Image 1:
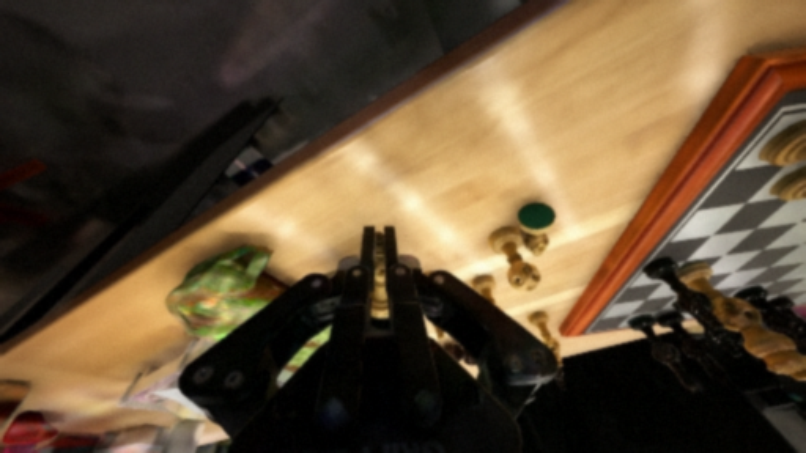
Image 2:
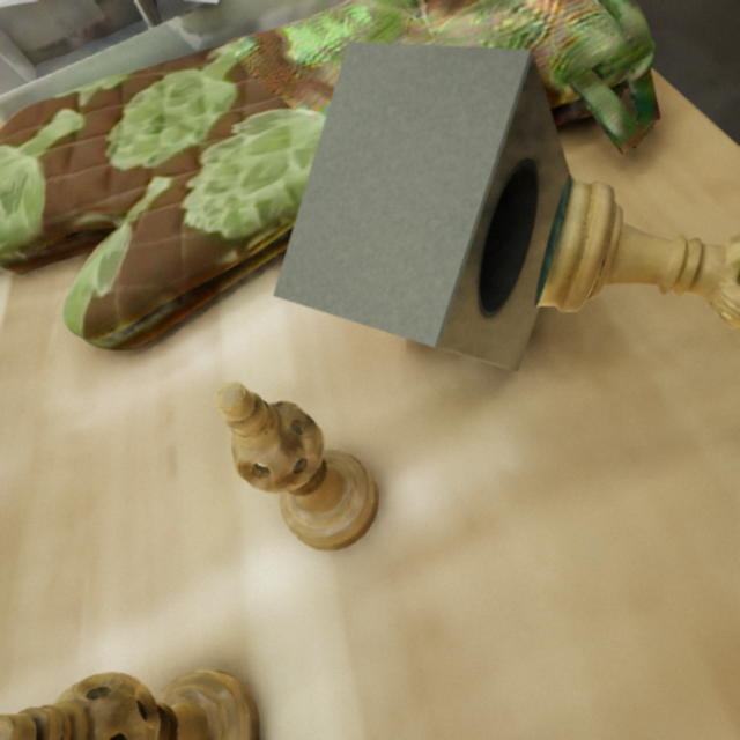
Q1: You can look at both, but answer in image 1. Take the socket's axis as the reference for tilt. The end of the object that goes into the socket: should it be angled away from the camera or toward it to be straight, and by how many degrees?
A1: Away from the camera, 7°
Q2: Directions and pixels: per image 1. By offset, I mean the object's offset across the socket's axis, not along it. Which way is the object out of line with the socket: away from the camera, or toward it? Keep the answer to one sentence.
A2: It is out of line toward the camera.
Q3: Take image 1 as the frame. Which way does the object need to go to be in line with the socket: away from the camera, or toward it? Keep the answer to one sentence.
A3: It needs to go away from the camera.
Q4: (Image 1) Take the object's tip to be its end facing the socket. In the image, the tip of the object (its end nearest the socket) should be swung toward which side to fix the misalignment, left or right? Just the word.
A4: left
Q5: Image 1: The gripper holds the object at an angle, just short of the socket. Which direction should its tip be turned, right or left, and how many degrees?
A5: Left, 15 degrees
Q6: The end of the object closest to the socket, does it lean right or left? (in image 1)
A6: It leans right.
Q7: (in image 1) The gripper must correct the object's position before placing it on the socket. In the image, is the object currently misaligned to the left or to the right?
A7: To the left
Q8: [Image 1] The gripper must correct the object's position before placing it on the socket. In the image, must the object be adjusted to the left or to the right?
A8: To the right
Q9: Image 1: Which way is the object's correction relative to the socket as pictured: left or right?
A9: Right
